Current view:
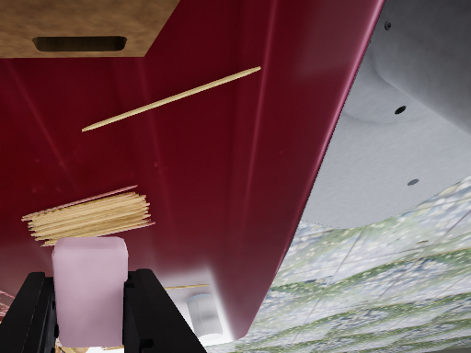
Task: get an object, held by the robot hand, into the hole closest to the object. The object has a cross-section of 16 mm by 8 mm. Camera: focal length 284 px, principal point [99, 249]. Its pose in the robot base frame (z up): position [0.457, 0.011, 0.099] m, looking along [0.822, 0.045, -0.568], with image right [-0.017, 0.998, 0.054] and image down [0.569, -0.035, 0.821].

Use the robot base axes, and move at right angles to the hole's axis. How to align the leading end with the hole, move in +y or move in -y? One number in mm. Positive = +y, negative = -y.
-0.6
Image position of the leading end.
[89, 241]
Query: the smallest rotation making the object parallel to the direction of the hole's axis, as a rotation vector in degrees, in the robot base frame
[0, -1, 0]
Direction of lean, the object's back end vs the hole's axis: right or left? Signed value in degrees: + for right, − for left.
0
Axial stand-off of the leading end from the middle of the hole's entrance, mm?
36.6 mm
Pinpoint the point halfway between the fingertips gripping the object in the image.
[91, 300]
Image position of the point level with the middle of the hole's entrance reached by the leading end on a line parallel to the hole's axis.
[83, 36]
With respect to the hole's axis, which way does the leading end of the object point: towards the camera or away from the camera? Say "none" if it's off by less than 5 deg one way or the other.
none
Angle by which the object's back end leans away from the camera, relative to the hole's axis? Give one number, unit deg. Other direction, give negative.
+1
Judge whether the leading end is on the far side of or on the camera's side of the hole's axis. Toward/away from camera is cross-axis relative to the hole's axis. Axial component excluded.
camera's side
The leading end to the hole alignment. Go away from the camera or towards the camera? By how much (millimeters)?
away, 4.4 mm
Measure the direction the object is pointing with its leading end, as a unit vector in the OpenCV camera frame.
[-0.01, -0.93, -0.38]
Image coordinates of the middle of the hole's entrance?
[80, 44]
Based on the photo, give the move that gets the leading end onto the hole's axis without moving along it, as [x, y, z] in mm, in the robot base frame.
[2.5, -0.6, -3.6]
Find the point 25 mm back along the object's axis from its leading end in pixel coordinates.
[92, 335]
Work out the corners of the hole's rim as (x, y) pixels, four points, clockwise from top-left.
[30, 36], [128, 36], [122, 51], [38, 52]
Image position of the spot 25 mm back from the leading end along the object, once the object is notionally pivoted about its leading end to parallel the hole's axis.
[92, 336]
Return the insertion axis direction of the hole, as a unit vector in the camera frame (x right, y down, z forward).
[-0.02, -0.93, -0.36]
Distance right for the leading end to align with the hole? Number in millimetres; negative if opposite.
-0.6
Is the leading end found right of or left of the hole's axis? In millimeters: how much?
right, 0.6 mm
